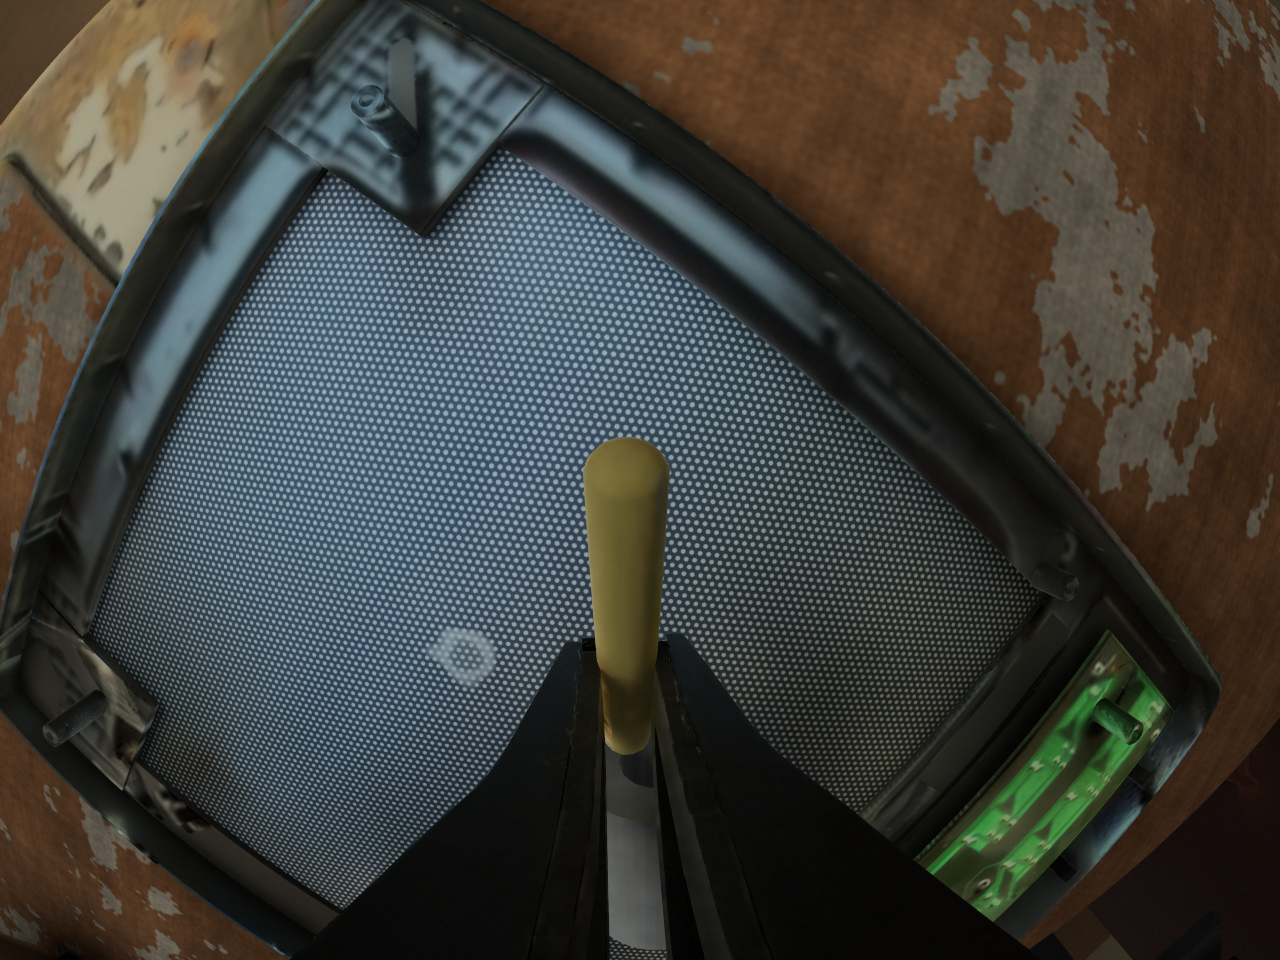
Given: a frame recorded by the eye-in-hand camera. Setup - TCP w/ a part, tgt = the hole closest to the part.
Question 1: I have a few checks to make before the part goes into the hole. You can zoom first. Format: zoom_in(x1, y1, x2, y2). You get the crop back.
zoom_in(510, 580, 800, 870)
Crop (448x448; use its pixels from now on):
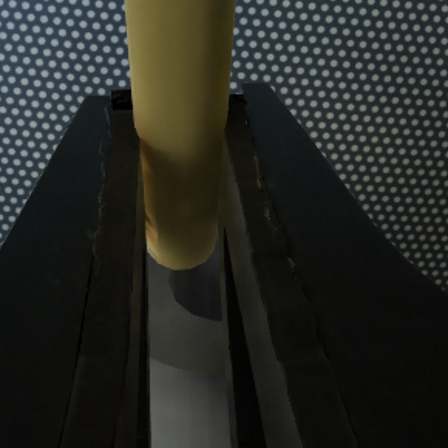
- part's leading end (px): (180, 243)
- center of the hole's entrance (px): (223, 279)
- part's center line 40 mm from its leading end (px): (179, 57)
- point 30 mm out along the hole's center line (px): (224, 69)
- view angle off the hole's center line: 43°
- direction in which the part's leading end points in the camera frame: [-0.01, 0.69, 0.72]
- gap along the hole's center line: 5.9 mm
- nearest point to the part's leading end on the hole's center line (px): (224, 243)
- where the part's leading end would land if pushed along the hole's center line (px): (181, 278)

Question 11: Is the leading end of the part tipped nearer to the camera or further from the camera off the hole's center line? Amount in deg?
further, 24°

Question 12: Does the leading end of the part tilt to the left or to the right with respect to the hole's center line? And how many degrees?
left, 1°
